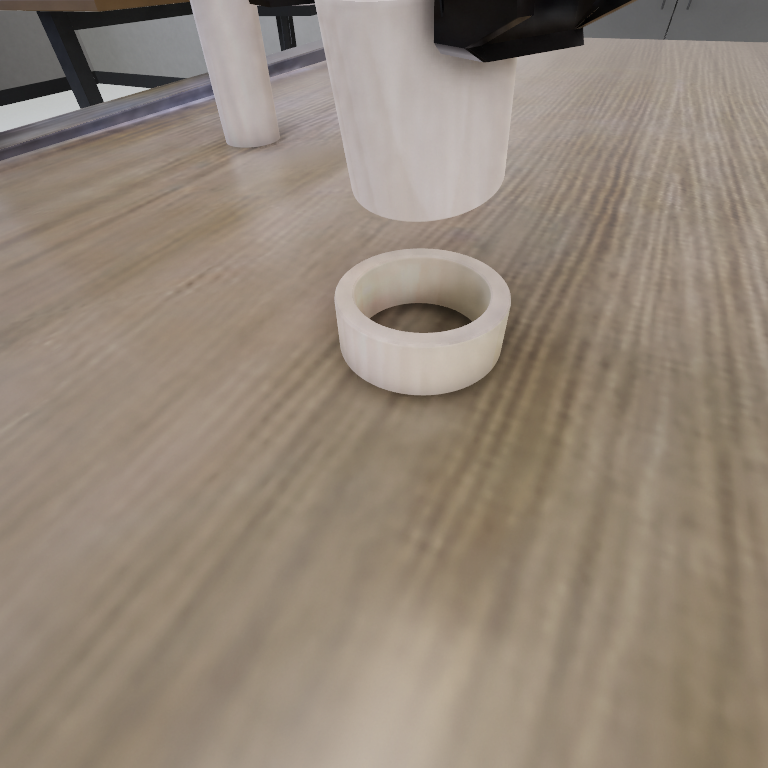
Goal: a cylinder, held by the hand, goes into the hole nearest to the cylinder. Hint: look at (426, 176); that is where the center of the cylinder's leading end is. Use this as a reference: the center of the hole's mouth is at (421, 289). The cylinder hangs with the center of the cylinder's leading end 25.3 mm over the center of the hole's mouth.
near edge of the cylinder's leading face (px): (425, 222)
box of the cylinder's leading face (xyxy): [352, 137, 504, 222]
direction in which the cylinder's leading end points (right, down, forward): [0.12, 0.57, 0.82]
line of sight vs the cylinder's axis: 60.3°
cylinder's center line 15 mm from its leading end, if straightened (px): (430, 81)
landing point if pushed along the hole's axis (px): (421, 290)

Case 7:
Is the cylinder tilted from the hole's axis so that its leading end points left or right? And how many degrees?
right, 4.7°

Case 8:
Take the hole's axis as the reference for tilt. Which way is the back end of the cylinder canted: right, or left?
It's canted left.

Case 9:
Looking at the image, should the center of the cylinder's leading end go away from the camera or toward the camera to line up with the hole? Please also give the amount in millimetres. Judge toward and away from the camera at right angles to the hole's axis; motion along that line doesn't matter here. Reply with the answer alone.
away, 1 mm

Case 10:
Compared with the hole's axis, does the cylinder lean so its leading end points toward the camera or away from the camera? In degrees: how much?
away, 10.8°

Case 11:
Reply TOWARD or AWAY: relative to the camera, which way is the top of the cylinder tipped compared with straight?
TOWARD
